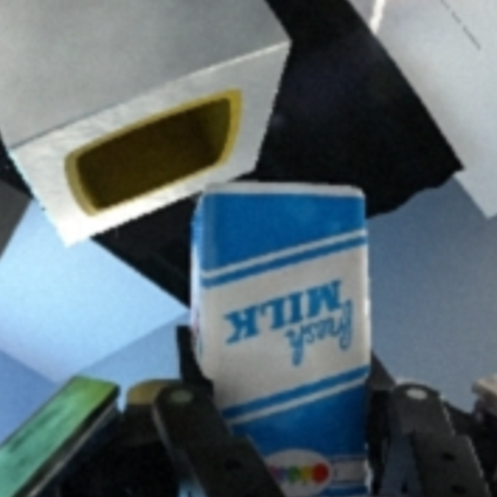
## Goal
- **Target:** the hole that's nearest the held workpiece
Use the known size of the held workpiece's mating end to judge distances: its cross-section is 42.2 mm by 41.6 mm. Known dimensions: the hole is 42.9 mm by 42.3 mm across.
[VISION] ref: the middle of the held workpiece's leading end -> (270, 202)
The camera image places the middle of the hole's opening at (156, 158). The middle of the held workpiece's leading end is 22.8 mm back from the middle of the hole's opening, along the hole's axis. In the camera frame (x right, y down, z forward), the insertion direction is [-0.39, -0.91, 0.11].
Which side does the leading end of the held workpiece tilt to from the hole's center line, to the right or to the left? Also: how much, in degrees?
24 degrees right

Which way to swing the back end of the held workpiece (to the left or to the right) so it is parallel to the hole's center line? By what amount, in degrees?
24 degrees right

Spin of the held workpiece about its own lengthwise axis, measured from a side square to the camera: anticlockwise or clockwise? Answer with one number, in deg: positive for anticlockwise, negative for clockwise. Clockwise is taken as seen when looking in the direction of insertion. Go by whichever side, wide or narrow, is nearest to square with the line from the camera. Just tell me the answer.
-11

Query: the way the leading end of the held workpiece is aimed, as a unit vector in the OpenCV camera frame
[0.00, -1.00, 0.01]

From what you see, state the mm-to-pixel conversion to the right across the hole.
3.8

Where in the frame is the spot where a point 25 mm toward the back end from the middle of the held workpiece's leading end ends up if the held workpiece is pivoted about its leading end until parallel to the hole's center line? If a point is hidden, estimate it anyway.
(312, 289)

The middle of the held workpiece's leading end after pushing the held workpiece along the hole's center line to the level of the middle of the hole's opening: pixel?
(232, 129)
